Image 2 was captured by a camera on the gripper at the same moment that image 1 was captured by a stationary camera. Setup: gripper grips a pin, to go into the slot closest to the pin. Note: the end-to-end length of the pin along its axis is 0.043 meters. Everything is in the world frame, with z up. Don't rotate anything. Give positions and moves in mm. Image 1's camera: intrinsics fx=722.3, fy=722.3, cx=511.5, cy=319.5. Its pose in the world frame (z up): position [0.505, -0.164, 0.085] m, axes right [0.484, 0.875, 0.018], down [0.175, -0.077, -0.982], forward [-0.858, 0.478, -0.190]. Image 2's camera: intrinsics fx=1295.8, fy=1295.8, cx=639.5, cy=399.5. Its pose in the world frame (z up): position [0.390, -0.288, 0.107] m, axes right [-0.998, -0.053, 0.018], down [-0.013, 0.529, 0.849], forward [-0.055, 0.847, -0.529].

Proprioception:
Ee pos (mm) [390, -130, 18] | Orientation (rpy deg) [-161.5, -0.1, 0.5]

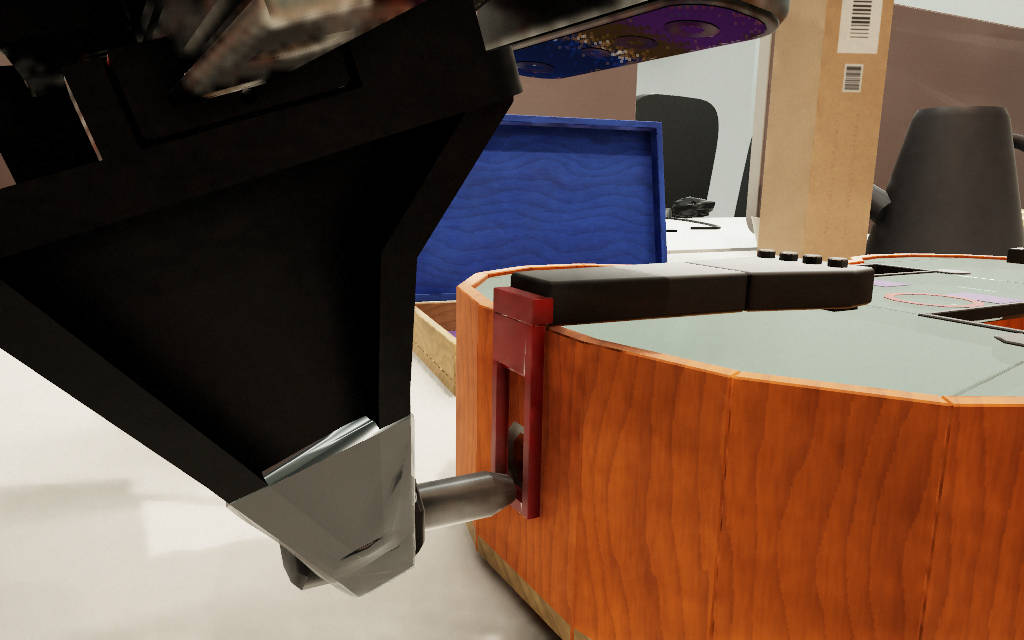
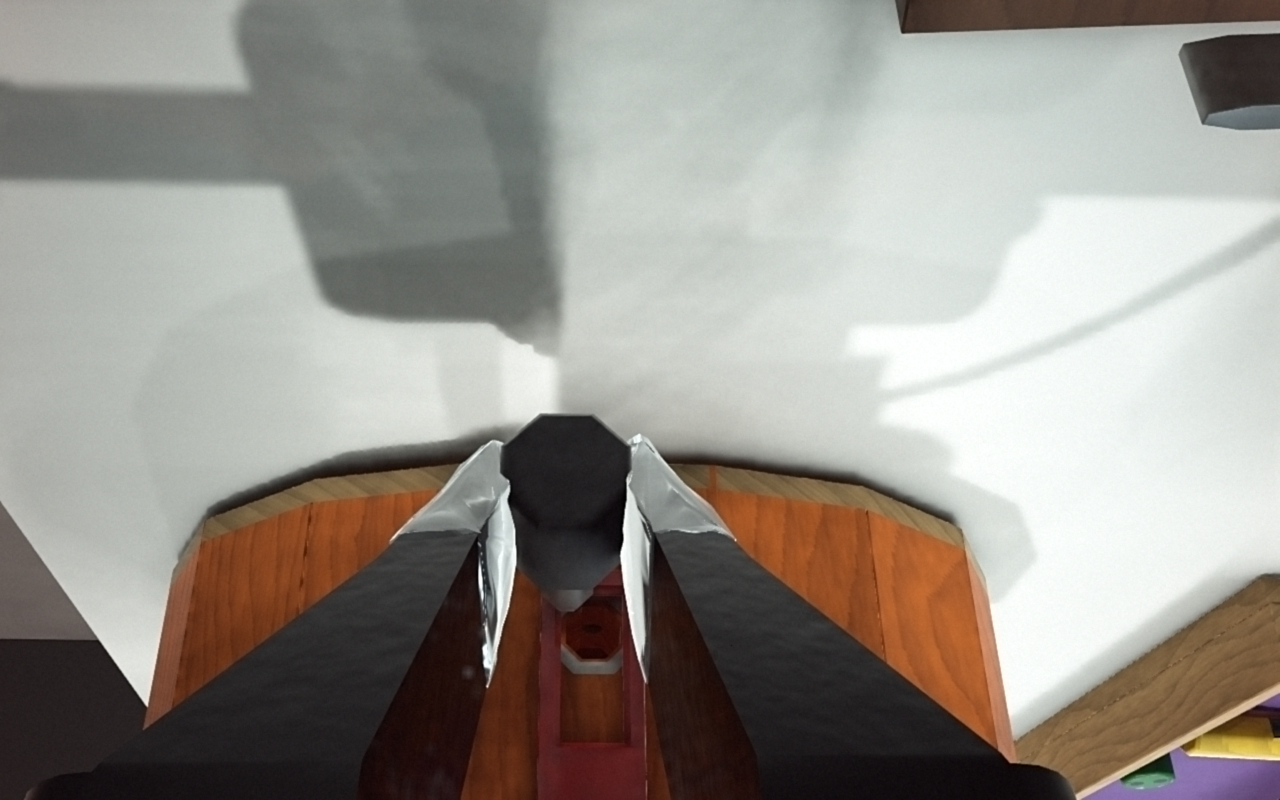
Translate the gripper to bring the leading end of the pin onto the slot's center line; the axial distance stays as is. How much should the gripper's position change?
[-4, 0, 10]
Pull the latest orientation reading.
[-161.5, -0.1, 0.5]
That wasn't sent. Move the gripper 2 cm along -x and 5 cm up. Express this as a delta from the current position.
[-20, 0, 50]
